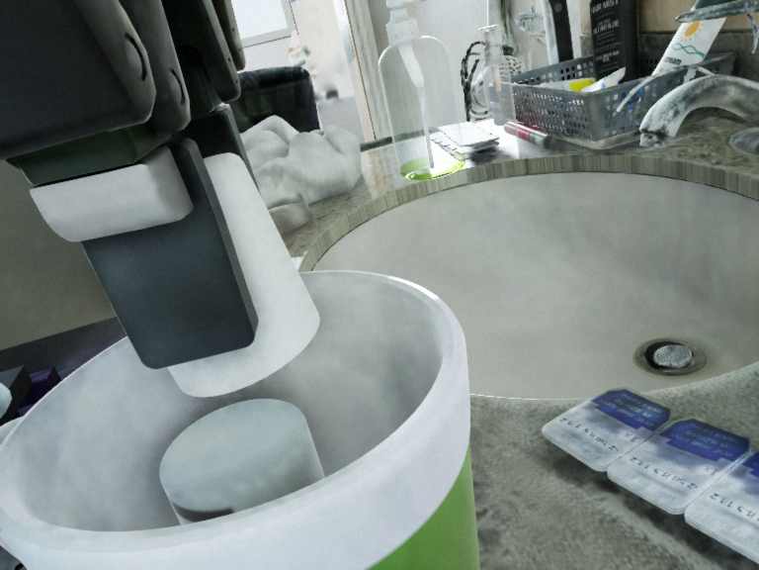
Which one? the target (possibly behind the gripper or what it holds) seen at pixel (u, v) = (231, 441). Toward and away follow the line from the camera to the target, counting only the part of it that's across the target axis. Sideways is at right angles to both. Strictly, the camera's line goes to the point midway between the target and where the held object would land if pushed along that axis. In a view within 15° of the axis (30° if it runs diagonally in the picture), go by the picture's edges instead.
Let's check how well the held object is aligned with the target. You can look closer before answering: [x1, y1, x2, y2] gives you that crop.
[60, 210, 420, 570]
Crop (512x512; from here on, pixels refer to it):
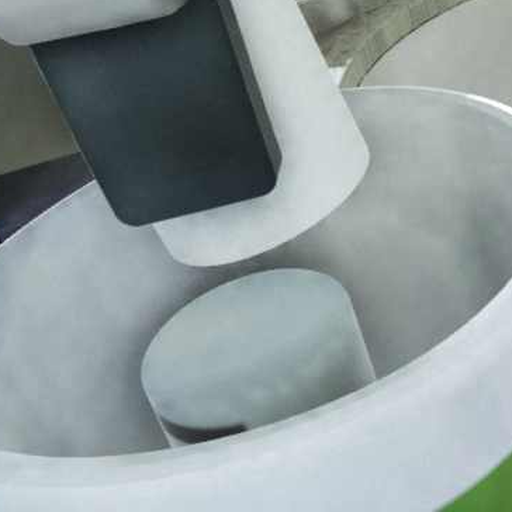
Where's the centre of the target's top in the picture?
x=243, y=329
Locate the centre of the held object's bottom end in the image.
x=269, y=195
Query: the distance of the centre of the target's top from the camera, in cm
14.7 cm
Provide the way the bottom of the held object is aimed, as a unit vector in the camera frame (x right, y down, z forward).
[0.36, 0.85, 0.40]
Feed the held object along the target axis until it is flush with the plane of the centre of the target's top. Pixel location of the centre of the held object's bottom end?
x=304, y=294
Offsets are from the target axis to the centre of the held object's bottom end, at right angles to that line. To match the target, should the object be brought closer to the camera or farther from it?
Closer
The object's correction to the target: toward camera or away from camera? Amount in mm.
Toward camera, 2.6 mm.
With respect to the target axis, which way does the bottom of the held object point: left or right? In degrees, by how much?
Right, 8°
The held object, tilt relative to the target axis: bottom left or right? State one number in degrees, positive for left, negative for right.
-8
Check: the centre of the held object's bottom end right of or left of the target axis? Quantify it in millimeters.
Right, 10.9 mm
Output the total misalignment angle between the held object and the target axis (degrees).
9°
